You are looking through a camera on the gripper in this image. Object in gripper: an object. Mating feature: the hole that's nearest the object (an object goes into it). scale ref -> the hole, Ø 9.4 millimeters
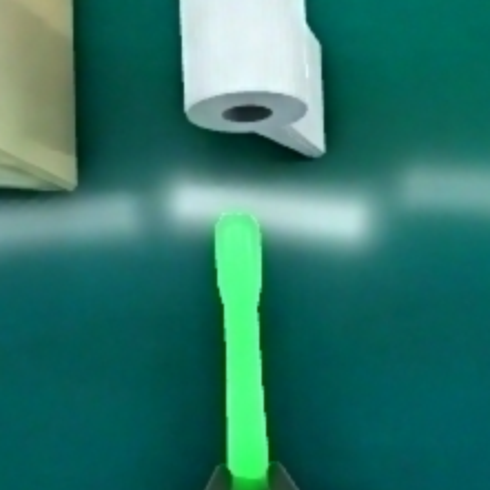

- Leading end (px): [236, 213]
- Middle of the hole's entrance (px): [247, 114]
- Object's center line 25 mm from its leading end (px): [242, 339]
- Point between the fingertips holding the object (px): [249, 484]
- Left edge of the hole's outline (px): [221, 115]
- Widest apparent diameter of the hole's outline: 51 px
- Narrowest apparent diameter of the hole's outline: 17 px
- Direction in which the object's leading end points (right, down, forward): [-0.04, -0.99, -0.16]
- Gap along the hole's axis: 1.8 cm
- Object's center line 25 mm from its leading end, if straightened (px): [242, 343]
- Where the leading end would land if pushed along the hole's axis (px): [232, 120]
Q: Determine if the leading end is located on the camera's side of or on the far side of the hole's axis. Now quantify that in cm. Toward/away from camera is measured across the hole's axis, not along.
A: 0.3 cm to the far side
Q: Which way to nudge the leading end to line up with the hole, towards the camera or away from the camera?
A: Towards
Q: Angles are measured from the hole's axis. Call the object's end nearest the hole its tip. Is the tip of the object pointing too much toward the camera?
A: Yes
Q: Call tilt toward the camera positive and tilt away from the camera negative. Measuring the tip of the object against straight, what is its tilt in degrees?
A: +8°
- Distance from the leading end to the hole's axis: 0.4 cm
